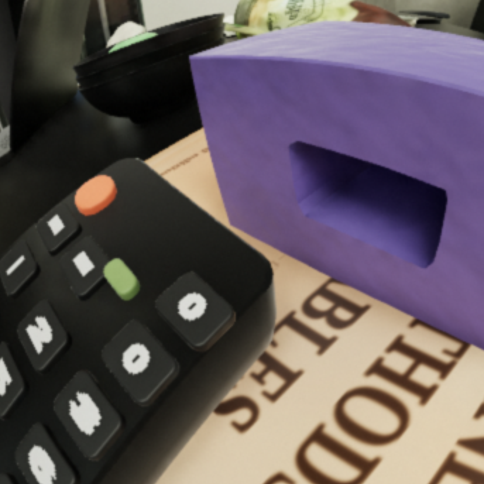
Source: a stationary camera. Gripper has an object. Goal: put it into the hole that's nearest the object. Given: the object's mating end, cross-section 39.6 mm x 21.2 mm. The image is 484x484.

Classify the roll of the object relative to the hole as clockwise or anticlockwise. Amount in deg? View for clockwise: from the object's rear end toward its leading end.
Clockwise, 13°
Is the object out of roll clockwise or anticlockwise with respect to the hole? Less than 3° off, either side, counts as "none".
Clockwise
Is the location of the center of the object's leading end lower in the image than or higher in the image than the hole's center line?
Higher
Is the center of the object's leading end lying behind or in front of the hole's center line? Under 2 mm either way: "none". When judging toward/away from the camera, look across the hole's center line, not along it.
In front
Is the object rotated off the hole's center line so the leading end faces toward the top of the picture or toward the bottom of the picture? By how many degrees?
Up, 1°
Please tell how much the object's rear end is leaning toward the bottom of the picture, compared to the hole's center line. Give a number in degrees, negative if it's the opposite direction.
+1
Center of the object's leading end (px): (202, 236)
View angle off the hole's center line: 49°
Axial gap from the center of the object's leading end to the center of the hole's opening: 34 mm
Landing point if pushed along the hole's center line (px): (330, 148)
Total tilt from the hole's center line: 1°
